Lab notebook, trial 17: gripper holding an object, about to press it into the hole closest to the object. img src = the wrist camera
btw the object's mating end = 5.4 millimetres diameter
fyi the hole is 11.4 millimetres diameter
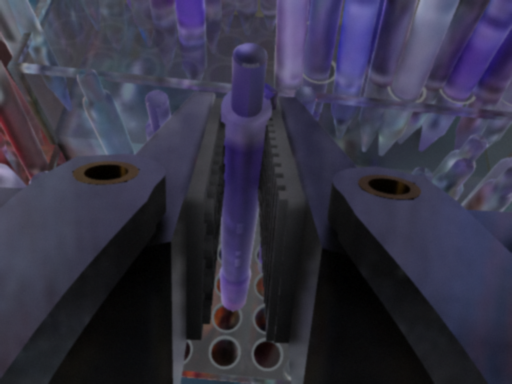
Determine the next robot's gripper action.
Tilt the object's top 2 degrees toward the bottom of the picture, pivoting on its lower end. Shift the object 2.5 mm to the left and 2.3 mm toward the bottom of the picture. Then slide it straight in.
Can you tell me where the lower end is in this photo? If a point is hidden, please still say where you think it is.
(232, 309)
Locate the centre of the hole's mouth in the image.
(226, 316)
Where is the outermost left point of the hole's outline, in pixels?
(213, 316)
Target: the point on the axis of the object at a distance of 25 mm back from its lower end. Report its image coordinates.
(234, 291)
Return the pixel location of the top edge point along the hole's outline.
(227, 303)
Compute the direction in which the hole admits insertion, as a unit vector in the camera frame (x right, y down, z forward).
[-0.06, 0.48, 0.87]
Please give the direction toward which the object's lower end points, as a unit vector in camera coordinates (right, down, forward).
[-0.06, 0.52, 0.85]
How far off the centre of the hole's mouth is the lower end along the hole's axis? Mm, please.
Hard to tell when looking along the axis: probably 0 to 13 mm. A look from the side would settle it.
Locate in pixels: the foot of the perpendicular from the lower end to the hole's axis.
(227, 315)
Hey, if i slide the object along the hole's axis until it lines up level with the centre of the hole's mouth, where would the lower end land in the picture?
(232, 311)
